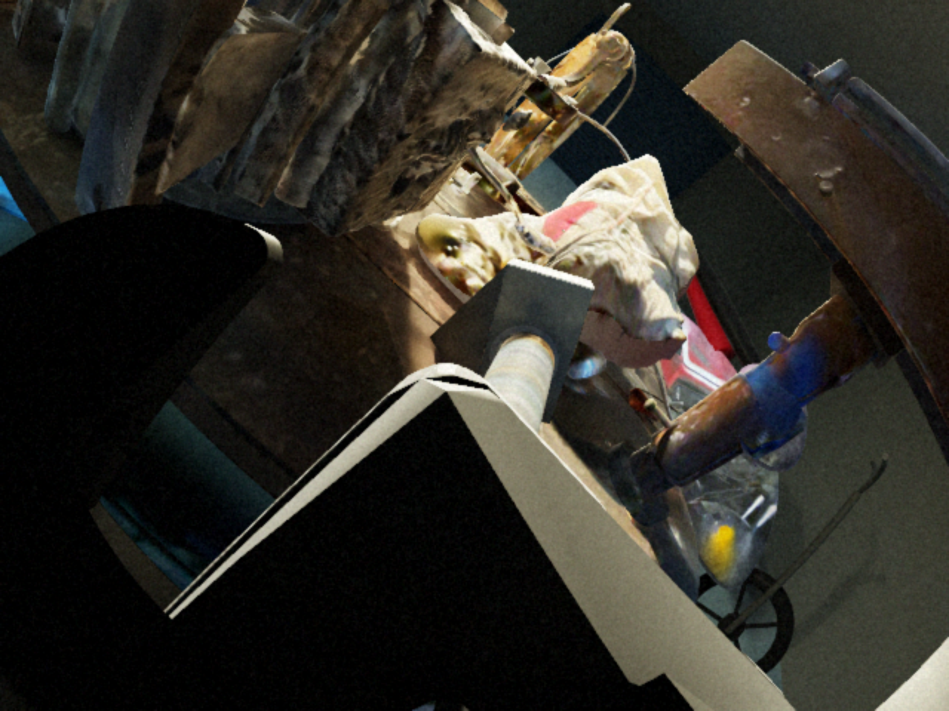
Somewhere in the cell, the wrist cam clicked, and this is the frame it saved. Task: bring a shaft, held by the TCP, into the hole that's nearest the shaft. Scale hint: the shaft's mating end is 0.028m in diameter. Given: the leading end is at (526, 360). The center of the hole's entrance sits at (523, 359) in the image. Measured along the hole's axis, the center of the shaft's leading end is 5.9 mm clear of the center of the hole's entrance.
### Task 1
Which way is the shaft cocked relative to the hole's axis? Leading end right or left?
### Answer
right

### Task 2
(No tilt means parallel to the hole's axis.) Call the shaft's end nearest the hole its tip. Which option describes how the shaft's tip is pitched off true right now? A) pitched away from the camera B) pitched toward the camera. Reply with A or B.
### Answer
B

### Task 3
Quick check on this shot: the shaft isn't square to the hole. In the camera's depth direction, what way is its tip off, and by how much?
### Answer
Toward the camera, 3°

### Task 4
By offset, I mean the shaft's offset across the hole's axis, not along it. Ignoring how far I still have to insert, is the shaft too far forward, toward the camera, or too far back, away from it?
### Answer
It's too far forward.

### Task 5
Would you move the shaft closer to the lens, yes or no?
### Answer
No

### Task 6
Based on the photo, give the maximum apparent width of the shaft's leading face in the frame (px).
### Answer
57 px

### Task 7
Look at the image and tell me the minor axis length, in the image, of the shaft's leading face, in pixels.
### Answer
53 px

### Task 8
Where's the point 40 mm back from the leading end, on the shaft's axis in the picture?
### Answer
(513, 393)

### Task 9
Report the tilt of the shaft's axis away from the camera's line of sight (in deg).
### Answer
21 degrees

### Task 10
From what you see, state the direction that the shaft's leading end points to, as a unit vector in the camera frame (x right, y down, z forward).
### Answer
[0.24, -0.33, 0.91]

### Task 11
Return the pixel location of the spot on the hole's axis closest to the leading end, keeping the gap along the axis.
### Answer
(522, 362)

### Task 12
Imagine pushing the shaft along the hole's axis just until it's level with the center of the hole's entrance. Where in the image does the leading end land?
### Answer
(527, 356)

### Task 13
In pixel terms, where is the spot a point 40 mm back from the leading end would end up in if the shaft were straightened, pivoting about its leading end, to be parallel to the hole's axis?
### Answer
(517, 389)
